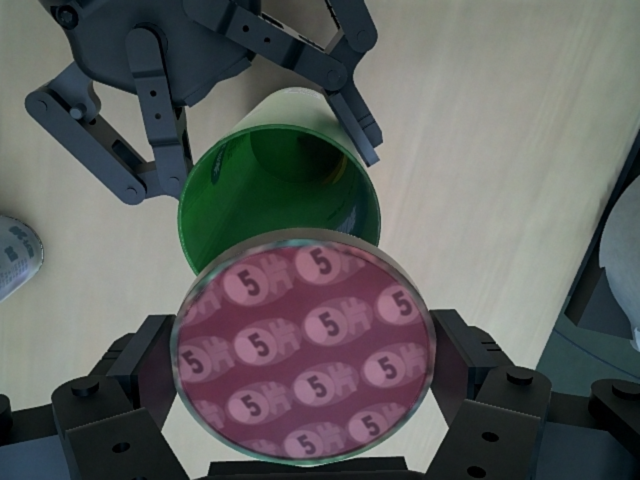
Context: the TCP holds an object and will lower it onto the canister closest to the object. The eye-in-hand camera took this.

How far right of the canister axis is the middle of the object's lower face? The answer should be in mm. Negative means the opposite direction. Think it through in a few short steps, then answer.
Leading end at (304, 346), canister at (279, 227)
Gap along the axis ≈ 35.0 mm
Pushed straight on, it lands at (304, 292)
Its miss has a component of 29.4 px right
Scale that way ≈ 3.01 px/mm
Offset = 29.4 / 3.01 = 9.8 mm
=> 9.8
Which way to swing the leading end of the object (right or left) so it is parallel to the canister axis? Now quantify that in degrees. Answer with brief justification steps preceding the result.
Leading end at (304, 346)
10 mm back along its center line: (304, 367)
If it were straight, that would be at (303, 366)
The difference has a component of 0.6 px right
At about 3.83 px/mm, that's 0.6 / 3.83 = 0.2 mm
Its rear end leans asin(0.2 / 10) = 1° that way, so its leading end points left
=> 1° right
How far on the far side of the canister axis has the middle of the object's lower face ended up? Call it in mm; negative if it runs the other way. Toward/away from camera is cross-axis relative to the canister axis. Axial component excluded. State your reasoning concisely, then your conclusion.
Leading end at (304, 346), canister at (279, 227)
Gap along the axis ≈ 35.0 mm
Pushed straight on, it lands at (304, 292)
Its miss has a component of 62.7 px farther from the camera
Scale that way ≈ 2.79 px/mm
Offset = 62.7 / 2.79 = 22.5 mm
=> 22.5
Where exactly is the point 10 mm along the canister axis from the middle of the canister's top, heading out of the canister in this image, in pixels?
(278, 238)
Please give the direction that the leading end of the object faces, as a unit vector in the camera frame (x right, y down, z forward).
[-0.03, -0.37, 0.93]
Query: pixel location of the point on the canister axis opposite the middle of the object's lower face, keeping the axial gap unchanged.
(273, 269)
